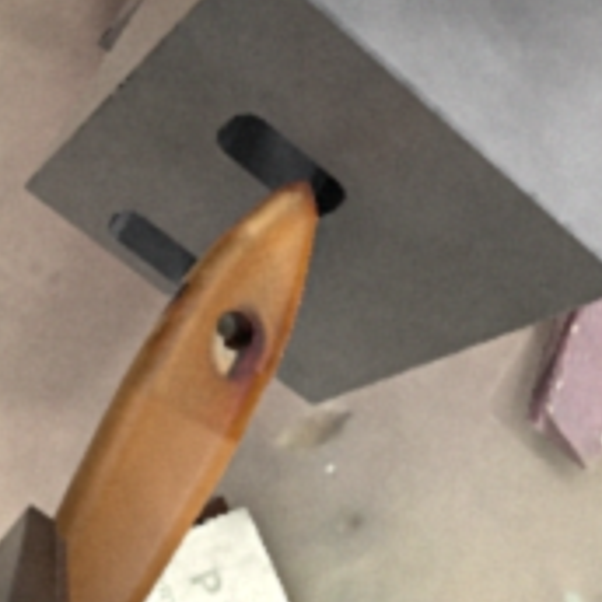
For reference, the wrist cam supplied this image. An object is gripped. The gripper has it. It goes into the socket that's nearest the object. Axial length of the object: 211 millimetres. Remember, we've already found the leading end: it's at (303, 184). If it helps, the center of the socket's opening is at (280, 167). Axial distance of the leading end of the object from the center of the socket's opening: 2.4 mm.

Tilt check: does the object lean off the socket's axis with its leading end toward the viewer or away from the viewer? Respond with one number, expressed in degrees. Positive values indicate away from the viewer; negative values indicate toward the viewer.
-1
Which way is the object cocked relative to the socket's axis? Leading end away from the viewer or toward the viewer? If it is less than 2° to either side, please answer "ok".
ok
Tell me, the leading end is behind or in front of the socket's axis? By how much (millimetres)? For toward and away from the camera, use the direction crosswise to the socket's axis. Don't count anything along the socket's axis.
1.9 mm in front
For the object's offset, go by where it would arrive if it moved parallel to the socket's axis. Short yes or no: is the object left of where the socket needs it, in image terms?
No
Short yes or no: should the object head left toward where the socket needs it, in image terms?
Yes
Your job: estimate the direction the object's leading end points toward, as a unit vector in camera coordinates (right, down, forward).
[0.45, -0.83, 0.35]
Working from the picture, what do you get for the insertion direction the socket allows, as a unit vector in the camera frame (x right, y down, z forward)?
[0.43, -0.82, 0.37]
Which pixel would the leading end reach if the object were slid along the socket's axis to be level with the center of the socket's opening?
(309, 174)
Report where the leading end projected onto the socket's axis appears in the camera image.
(275, 177)
